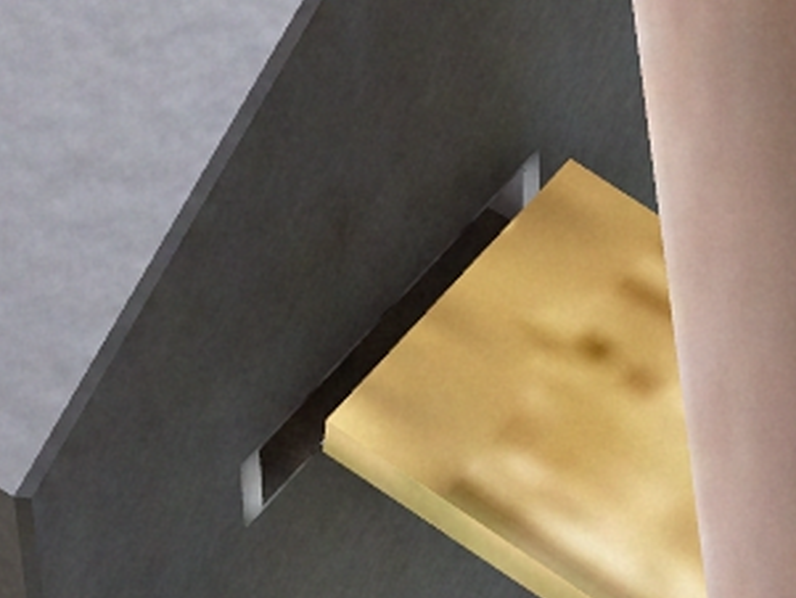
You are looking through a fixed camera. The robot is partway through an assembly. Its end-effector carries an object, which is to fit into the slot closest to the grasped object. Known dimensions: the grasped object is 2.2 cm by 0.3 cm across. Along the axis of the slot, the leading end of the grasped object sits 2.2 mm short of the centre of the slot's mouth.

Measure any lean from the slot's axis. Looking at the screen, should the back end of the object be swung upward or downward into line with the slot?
upward
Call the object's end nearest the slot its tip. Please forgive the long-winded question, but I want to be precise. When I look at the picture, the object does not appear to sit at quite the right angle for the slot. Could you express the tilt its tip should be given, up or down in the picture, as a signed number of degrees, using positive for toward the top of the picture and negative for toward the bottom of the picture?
-4°
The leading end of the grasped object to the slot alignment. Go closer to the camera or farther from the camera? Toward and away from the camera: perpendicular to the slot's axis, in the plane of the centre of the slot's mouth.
farther
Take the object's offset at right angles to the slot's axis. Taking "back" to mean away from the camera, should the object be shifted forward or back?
back
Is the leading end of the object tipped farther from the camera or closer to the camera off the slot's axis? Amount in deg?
closer, 6 deg
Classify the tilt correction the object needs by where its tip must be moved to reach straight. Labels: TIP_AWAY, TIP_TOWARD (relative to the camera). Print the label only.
TIP_AWAY
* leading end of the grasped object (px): (448, 302)
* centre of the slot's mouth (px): (394, 335)
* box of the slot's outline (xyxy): [259, 168, 523, 506]
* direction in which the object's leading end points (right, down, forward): [-0.79, -0.53, 0.29]
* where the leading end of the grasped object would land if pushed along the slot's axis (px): (414, 284)
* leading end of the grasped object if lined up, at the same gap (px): (427, 353)
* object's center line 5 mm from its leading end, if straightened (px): (524, 344)
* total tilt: 7 deg
